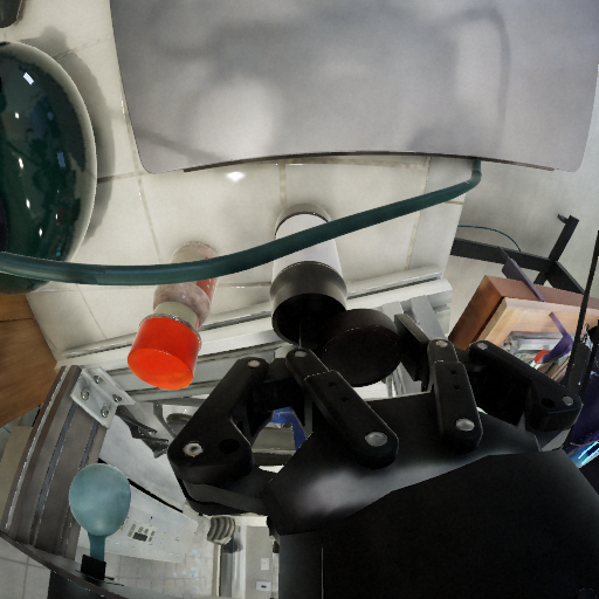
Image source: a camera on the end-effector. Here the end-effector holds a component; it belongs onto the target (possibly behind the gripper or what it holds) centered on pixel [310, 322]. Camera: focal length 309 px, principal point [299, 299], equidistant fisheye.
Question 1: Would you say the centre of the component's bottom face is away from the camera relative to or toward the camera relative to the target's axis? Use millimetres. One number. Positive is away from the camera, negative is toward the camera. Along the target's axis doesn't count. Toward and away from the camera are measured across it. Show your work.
Leading end at [356, 341], target at [310, 322]
Gap along the axis ≈ 6.3 mm
Pushed straight on, it lands at [354, 333]
Its miss has a component of 17.1 px away from the camera
Scale that way ≈ 1.27 px/mm
Offset = 17.1 / 1.27 = 13.5 mm
Final answer: 13.5
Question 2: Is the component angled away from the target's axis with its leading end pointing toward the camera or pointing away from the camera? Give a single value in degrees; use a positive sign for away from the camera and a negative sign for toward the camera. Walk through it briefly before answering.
Leading end at [356, 341]
10 mm back along its center line: [359, 354]
If it were straight, that would be at [359, 356]
The difference has a component of 1.5 px toward the camera
At about 1.17 px/mm, that's 1.5 / 1.17 = 1.3 mm
Its tail end leans asin(1.3 / 10) = 7° that way, so its leading end points away from the camera
Final answer: 7
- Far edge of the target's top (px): [315, 347]
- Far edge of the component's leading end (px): [358, 369]
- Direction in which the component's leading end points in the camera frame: [-0.01, -0.56, 0.83]
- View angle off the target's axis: 46°
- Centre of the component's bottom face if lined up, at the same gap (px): [310, 331]
